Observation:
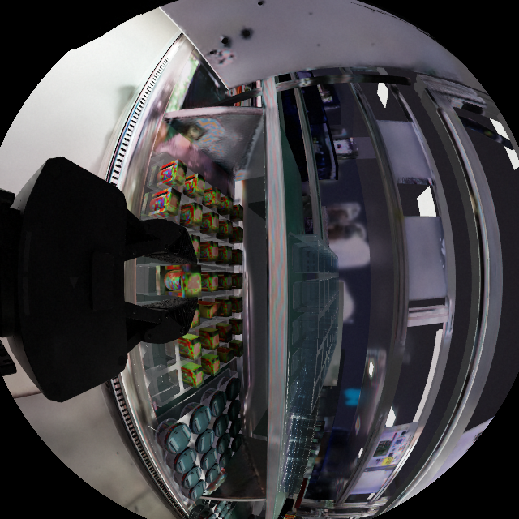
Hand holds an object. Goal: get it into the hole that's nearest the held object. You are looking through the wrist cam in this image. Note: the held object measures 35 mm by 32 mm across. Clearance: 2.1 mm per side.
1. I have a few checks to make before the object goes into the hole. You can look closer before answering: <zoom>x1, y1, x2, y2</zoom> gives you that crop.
<zoom>90, 240, 210, 360</zoom>
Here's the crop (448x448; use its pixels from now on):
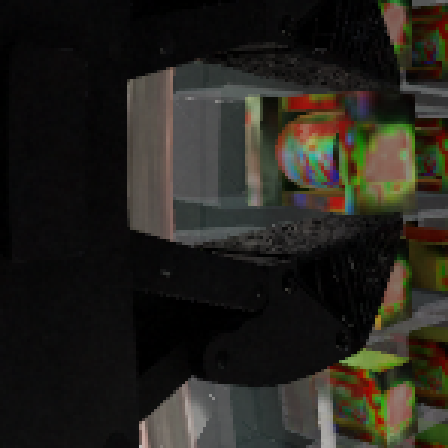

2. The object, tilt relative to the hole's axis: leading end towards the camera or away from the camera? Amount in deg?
Away, 11 degrees

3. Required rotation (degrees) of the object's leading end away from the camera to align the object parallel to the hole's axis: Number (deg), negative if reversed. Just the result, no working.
-11

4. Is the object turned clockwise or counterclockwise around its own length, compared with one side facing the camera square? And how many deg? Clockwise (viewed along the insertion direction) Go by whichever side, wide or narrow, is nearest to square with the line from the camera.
Counterclockwise, 2 degrees
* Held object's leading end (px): (286,150)
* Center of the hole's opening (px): (265,148)
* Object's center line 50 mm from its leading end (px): (382,152)
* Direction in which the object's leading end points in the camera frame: [-0.86, 0.06, 0.51]
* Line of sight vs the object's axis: 32 degrees
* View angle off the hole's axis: 41 degrees
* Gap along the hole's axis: 15.7 mm
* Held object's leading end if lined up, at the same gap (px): (296,149)
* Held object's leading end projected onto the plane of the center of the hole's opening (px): (255,148)
